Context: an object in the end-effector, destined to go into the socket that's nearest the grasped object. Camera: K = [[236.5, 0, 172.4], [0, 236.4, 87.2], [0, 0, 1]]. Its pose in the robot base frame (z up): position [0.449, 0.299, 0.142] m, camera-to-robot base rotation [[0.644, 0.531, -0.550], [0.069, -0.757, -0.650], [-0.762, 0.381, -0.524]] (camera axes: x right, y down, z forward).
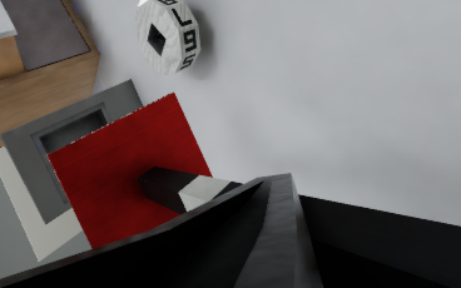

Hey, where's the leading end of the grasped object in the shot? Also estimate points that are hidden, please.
[144, 179]
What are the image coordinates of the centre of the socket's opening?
[85, 149]
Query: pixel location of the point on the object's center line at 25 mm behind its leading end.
[165, 186]
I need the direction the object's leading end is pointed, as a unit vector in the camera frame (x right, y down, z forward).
[-0.50, 0.19, 0.84]
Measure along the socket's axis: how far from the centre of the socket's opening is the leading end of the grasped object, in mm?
Unclear when looking along the axis: probably 177 to 211 mm. A side view would settle it.
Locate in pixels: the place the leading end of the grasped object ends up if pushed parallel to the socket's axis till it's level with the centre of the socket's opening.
[80, 148]
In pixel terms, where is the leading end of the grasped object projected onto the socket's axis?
[154, 182]
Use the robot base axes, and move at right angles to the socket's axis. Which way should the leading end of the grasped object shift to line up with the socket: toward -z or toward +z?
-z
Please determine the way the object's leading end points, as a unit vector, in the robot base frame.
[-0.69, -0.73, 0.02]
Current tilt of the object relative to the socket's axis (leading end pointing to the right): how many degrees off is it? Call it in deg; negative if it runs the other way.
+1
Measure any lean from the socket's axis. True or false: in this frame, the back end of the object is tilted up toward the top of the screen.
True
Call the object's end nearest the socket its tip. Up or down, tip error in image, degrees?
Down 4°
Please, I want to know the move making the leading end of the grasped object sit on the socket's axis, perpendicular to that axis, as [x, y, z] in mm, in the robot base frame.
[3.3, -3.5, -4.6]
